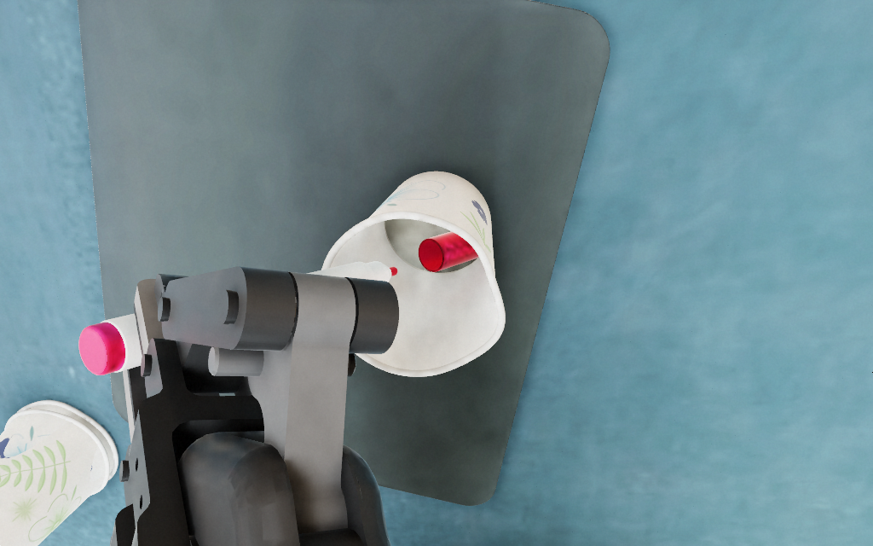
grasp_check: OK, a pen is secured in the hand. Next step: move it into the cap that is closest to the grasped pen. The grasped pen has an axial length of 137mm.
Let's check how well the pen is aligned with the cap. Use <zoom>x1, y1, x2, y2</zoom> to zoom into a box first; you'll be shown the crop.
<zoom>340, 210, 470, 340</zoom>
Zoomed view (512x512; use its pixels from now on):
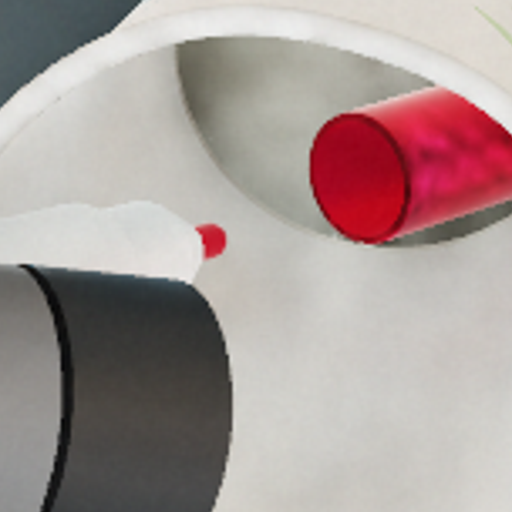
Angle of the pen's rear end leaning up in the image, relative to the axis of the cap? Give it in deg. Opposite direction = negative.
+2
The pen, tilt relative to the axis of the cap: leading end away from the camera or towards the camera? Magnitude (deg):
Away, 11°
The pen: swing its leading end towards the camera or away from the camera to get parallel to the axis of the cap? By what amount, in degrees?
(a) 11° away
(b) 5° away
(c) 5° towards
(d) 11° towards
d
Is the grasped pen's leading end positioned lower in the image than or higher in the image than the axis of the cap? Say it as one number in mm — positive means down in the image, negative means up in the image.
+1.6
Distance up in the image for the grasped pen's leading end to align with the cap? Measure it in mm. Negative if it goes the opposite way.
+1.6
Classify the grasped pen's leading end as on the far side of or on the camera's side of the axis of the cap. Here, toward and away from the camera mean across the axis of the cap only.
Far side
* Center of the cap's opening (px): [358, 179]
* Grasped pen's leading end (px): [217, 238]
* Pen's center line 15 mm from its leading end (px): [135, 259]
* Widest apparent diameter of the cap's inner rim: 118 px
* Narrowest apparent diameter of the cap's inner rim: 87 px
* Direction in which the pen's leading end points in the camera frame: [0.51, -0.15, 0.85]
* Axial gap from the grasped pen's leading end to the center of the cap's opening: 23.1 mm
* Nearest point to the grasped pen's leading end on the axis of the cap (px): [219, 222]
